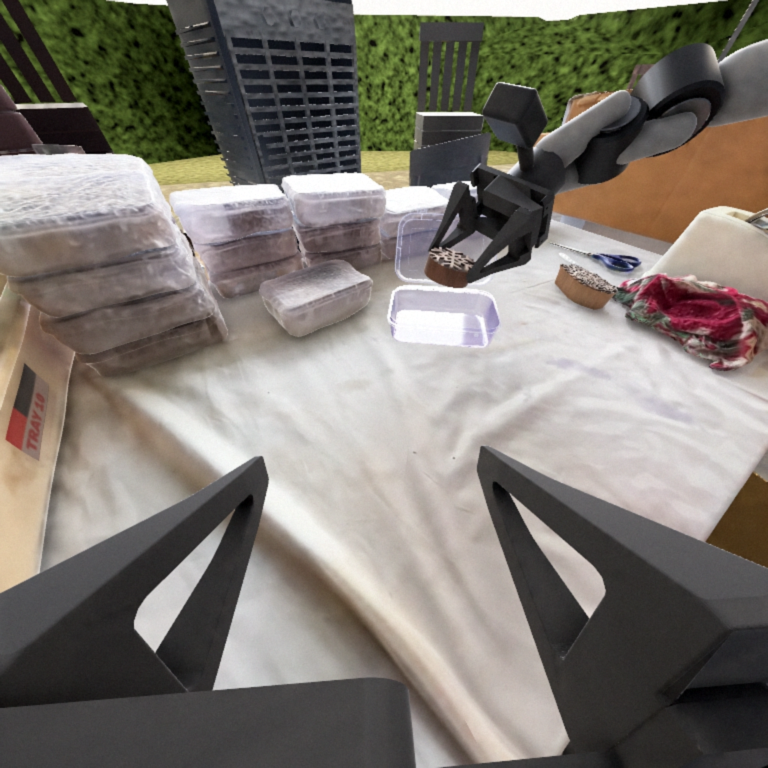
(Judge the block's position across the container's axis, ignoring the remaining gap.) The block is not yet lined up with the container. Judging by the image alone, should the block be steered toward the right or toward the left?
Toward the right

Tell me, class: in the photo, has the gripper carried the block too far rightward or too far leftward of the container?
It has carried it too far leftward.

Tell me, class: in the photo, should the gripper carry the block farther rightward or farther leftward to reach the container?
It should carry it farther rightward.

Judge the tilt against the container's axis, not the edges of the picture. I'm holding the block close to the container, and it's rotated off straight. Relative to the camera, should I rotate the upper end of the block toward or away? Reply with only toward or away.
toward

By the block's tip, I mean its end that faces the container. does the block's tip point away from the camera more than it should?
no

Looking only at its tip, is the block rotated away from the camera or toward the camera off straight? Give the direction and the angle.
Toward the camera, 3°

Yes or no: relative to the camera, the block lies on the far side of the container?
Yes

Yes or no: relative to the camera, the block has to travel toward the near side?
Yes

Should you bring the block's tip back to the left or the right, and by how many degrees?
The right, 8°
